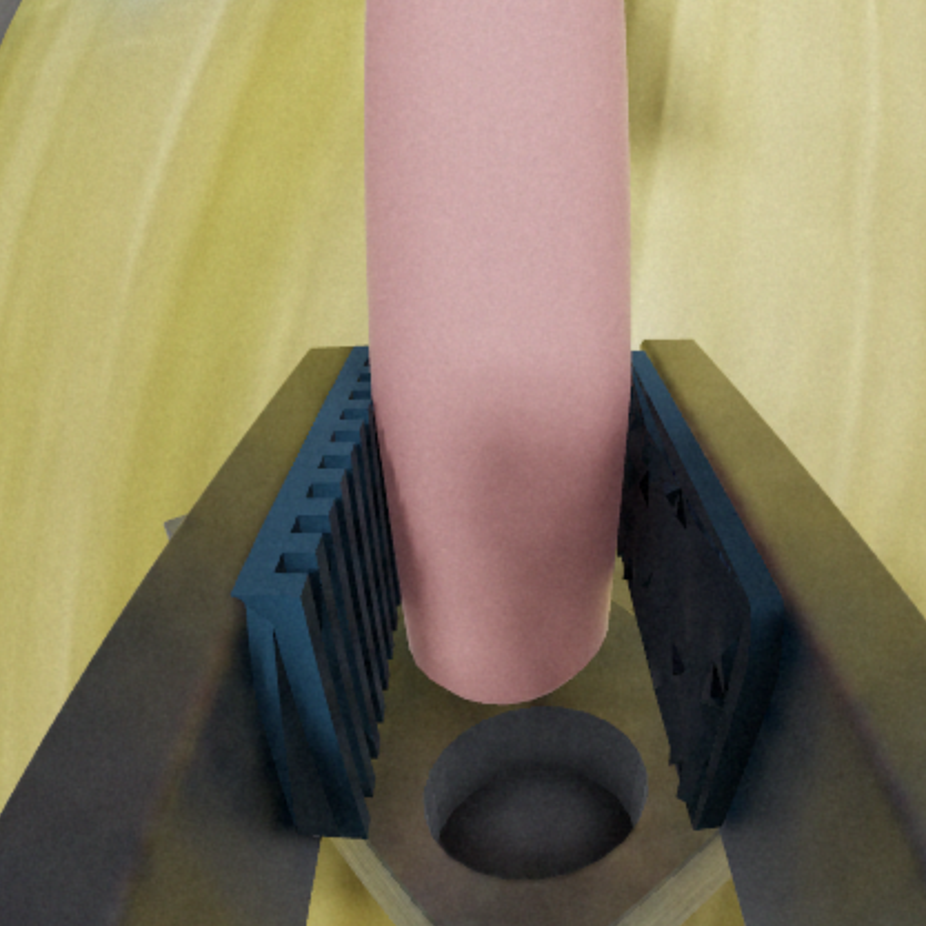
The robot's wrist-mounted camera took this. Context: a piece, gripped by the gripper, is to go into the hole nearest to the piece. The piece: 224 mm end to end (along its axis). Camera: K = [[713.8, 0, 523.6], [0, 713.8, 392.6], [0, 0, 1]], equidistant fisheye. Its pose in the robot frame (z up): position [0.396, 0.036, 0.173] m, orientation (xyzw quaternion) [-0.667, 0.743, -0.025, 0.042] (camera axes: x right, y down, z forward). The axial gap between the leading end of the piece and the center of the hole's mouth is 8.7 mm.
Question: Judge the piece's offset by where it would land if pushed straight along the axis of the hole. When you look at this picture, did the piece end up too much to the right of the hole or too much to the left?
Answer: left

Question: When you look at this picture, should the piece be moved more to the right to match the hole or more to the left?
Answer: right

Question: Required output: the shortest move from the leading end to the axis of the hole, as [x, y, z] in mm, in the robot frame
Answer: [-7.7, -2.5, 12.7]

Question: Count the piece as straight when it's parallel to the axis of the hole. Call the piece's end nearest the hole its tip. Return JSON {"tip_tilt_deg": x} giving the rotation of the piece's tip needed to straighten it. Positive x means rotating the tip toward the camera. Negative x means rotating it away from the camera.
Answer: {"tip_tilt_deg": 3}

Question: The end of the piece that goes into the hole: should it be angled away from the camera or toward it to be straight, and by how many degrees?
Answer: Toward the camera, 3°

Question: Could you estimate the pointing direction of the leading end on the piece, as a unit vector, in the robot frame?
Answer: [-0.83, 0.09, -0.55]

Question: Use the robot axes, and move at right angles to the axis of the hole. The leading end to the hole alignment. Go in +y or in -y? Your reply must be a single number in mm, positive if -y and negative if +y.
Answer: 2.5

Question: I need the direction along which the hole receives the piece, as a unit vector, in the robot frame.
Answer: [-0.86, 0.10, -0.50]

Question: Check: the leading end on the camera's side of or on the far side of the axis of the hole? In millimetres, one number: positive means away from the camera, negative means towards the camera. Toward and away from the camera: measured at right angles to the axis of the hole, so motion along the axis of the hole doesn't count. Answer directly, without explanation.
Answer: 14.8
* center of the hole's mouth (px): (535, 786)
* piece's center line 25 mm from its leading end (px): (502, 471)
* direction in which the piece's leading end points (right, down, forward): [0.02, 0.88, 0.47]
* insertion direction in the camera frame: [0.01, 0.91, 0.42]
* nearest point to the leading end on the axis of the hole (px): (535, 741)
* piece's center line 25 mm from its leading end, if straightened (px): (504, 463)
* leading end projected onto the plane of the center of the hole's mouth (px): (511, 691)
